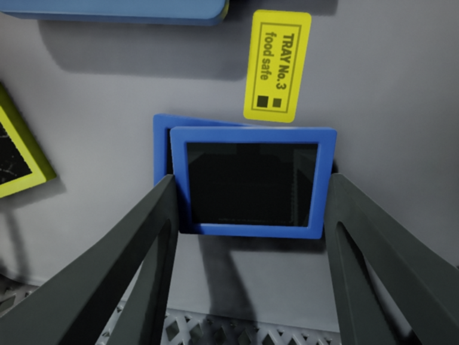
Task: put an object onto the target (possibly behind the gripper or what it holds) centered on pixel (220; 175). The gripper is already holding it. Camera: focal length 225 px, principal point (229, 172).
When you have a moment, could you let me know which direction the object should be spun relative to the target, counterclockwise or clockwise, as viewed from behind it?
Clockwise

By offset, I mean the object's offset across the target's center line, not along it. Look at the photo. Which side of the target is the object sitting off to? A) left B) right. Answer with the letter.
B

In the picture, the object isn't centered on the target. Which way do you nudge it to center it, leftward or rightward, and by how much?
Leftward, 11.3 mm

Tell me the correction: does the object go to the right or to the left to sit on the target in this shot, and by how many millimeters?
To the left, 11.3 millimeters
